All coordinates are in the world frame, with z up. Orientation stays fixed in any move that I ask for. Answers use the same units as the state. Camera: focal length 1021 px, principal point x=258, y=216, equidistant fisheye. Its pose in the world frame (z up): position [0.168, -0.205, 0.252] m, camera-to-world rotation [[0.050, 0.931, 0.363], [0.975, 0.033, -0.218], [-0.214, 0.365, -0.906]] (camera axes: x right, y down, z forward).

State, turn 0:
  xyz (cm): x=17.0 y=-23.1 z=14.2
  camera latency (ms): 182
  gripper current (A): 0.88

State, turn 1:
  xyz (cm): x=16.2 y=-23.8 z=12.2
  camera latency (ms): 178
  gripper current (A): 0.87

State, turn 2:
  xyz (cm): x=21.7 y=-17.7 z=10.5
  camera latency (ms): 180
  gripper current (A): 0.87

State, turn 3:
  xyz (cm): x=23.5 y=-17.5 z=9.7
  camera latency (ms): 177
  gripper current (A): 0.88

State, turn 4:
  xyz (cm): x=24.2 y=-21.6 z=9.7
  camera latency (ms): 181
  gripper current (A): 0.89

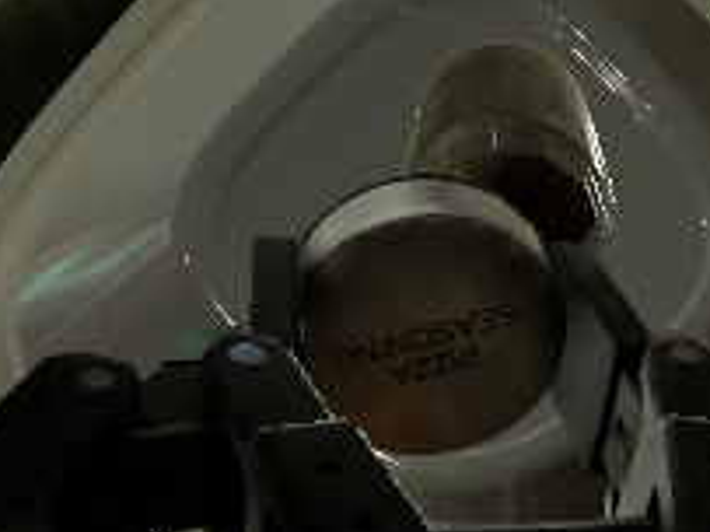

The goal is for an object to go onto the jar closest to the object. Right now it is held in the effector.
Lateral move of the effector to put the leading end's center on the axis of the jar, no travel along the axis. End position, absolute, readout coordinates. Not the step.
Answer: x=23.8 y=-20.2 z=9.7
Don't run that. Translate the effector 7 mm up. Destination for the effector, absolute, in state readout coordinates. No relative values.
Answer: x=24.2 y=-21.6 z=10.4
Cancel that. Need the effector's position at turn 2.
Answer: x=21.7 y=-17.7 z=10.5
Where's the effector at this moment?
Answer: x=24.2 y=-21.6 z=9.7
